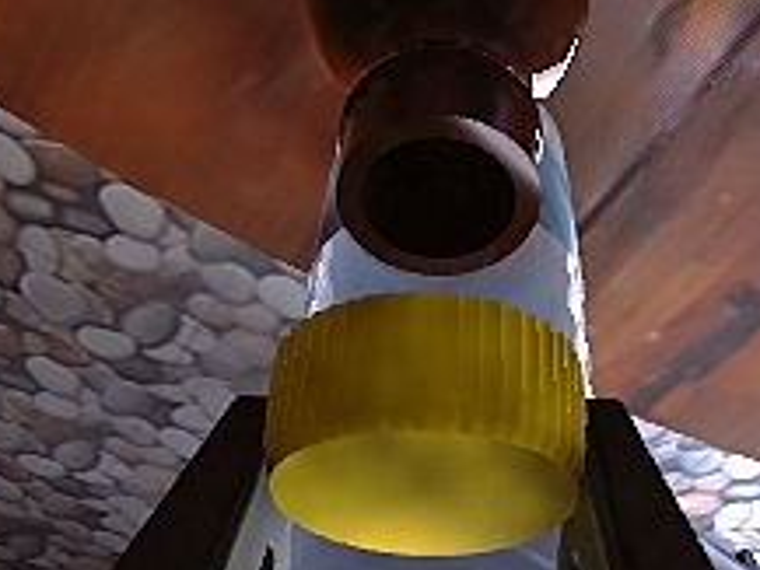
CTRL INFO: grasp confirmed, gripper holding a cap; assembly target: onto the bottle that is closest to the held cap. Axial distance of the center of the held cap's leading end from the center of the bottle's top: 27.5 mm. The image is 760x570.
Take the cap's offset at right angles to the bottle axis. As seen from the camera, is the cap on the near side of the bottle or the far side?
far
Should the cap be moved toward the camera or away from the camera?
toward the camera
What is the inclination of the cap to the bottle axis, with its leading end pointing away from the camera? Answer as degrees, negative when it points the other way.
-10
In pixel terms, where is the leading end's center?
x=427, y=379
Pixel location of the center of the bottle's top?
x=438, y=200
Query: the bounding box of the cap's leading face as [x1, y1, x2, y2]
[274, 290, 581, 448]
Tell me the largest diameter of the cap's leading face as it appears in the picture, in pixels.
307 px
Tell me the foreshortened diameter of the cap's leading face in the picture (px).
157 px
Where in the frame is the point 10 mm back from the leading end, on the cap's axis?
x=425, y=465
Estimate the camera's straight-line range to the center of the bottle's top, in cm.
12.2 cm
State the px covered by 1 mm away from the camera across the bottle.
6.4
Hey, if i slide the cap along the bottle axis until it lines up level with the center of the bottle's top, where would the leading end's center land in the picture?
x=435, y=213
